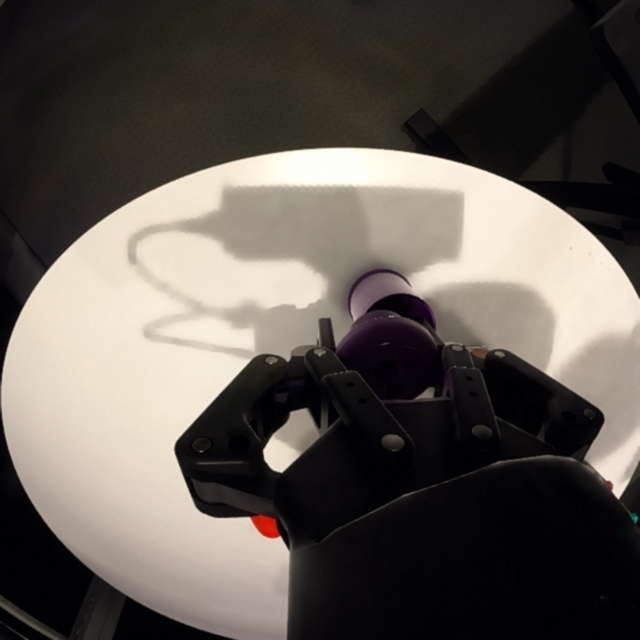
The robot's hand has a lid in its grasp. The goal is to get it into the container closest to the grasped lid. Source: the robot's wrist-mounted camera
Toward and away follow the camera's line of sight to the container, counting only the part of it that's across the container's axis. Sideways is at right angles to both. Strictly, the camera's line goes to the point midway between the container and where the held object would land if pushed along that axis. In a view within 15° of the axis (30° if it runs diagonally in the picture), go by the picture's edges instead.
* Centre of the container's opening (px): (398, 331)
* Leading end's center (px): (378, 335)
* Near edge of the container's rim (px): (383, 300)
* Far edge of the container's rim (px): (412, 360)
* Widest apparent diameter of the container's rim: 73 px
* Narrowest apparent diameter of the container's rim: 65 px
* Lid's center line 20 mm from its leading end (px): (385, 363)
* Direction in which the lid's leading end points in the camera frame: [-0.02, -0.55, 0.83]
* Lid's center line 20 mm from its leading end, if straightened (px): (386, 354)
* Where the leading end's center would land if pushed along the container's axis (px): (373, 323)
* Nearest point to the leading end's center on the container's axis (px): (405, 344)

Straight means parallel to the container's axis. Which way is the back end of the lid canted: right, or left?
It's canted left.

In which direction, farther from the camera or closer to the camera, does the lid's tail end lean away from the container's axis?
Farther

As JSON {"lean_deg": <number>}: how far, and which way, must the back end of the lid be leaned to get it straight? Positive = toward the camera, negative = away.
{"lean_deg": 11}

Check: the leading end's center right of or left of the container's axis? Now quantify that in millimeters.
10.0 mm left

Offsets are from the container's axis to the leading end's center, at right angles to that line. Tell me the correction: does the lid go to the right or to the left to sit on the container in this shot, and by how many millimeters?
To the right, 10.0 millimeters

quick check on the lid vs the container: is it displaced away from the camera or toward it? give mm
toward the camera, 11.2 mm

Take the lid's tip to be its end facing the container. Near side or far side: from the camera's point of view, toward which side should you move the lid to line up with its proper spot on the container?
Far side
